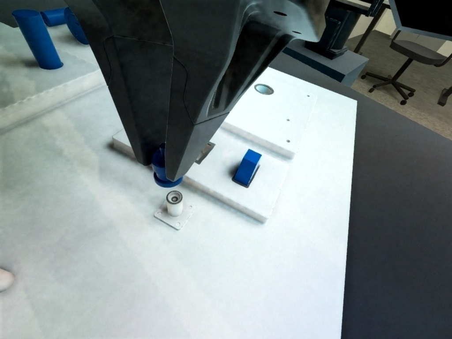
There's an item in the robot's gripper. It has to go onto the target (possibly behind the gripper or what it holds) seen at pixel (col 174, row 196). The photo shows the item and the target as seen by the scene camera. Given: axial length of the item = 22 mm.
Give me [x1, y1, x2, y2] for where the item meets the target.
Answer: [120, 130, 220, 230]
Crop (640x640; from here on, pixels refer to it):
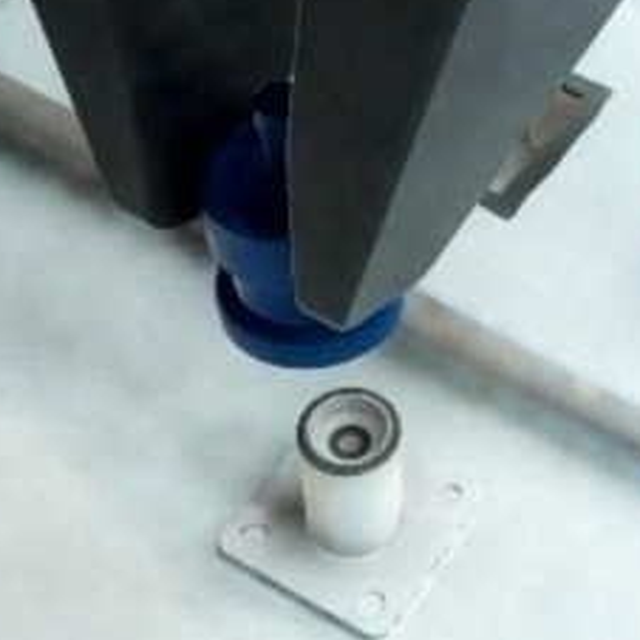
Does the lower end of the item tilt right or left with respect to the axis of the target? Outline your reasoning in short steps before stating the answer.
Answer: Lower end at (314,301)
20 mm back along its center line: (283,116)
If it were straight, that would be at (300,126)
The difference has a component of 17.0 px left
At about 15.1 px/mm, that's 17.0 / 15.1 = 1.1 mm
Its top leans asin(1.1 / 20) = 3° that way, so its lower end points right
So: Right
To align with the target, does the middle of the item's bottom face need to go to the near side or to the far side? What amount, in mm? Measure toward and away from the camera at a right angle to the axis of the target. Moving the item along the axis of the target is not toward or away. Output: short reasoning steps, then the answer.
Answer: Lower end at (314,301), target at (349,428)
Gap along the axis ≈ 8.0 mm
Pushed straight on, it lands at (318,357)
Its miss has a component of 72.7 px to the far side
Scale that way ≈ 10.03 px/mm
Offset = 72.7 / 10.03 = 7.2 mm
So: Near side, 7.2 mm
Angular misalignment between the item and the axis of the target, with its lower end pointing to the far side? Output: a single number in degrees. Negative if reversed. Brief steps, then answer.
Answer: Lower end at (314,301)
20 mm back along its center line: (283,116)
If it were straight, that would be at (300,126)
The difference has a component of 11.4 px to the far side
At about 10.35 px/mm, that's 11.4 / 10.35 = 1.1 mm
Its top leans asin(1.1 / 20) = 3° that way, so its lower end points to the near side
So: -3
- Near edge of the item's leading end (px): (318,374)
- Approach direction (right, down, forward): [-0.17, 0.63, 0.76]
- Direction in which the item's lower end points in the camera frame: [-0.10, 0.67, 0.74]
